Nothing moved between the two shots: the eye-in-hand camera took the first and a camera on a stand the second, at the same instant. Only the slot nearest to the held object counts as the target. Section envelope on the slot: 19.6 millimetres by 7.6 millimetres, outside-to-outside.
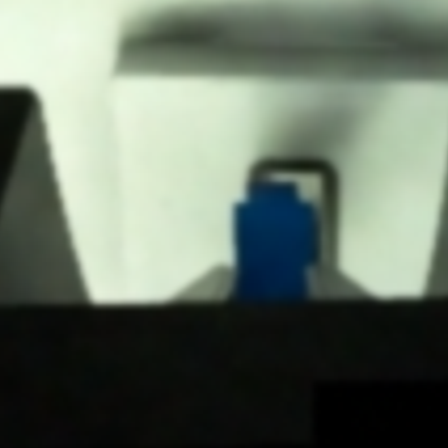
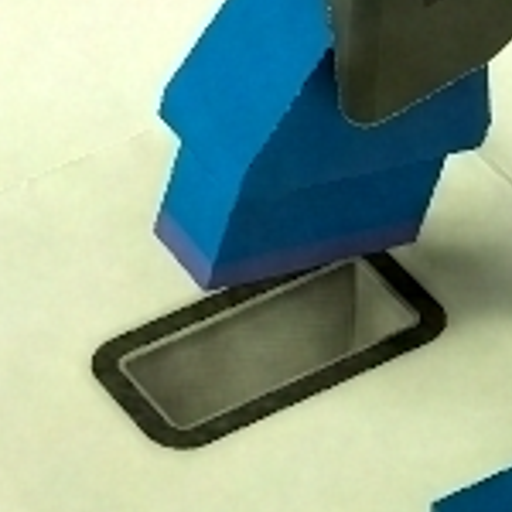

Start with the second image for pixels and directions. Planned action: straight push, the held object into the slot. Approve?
No. Swing the held object's rear end 13.7° to the left and 4.0° nearer to the camera, pivoting on its leading end. Shift the held object 0.0009 m to the left and 0.0036 m nearer to the camera. Then push it straight in.
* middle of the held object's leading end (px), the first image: (272, 248)
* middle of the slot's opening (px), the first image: (293, 234)
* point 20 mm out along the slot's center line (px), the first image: (286, 340)
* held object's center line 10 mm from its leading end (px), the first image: (274, 284)
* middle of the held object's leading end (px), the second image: (286, 237)
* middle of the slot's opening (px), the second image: (270, 340)
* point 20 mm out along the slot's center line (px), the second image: (274, 119)
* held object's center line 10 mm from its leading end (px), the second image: (323, 124)
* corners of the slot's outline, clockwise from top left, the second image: (121, 361), (355, 258), (416, 319), (180, 427)
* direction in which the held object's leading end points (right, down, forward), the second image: [-0.28, 0.78, 0.56]
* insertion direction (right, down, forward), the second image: [-0.04, 0.77, 0.64]
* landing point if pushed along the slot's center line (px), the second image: (284, 305)
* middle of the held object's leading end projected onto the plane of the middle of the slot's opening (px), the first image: (275, 217)
